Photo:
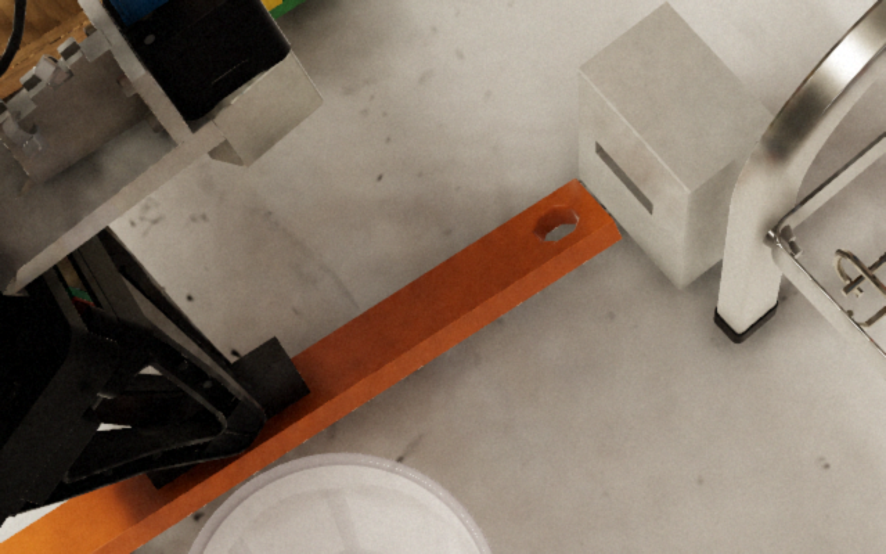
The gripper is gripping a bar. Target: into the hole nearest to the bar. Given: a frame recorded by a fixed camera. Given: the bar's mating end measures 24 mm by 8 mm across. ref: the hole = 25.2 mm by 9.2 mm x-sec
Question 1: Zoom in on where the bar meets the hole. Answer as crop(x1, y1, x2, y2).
crop(250, 0, 740, 490)
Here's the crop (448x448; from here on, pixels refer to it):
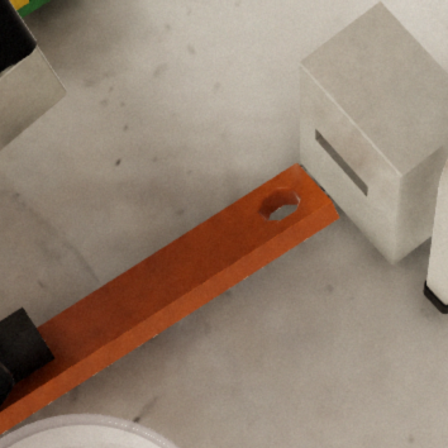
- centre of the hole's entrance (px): [341, 162]
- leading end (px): [318, 189]
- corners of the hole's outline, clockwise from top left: [315, 128], [368, 186], [367, 197], [315, 139]
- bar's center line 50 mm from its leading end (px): [181, 276]
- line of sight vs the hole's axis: 76°
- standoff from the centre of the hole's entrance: 11.6 mm
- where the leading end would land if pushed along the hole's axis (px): [347, 167]
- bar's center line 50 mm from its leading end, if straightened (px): [191, 287]

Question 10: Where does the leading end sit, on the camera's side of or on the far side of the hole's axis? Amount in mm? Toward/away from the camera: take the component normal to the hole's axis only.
camera's side, 2.5 mm

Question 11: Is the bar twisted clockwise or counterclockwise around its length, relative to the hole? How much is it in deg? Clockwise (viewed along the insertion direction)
counterclockwise, 31°

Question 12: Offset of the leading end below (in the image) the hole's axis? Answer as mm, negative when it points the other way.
2.3

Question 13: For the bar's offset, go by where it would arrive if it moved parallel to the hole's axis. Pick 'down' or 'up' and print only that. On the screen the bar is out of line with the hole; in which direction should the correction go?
up

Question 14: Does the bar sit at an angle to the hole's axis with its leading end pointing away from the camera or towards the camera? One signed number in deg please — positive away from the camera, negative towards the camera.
-5

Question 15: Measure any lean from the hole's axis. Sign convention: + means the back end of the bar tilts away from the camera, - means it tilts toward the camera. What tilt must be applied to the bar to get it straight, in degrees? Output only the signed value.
-5

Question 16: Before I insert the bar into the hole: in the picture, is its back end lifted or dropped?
Lifted

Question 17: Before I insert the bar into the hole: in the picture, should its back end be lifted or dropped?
Dropped
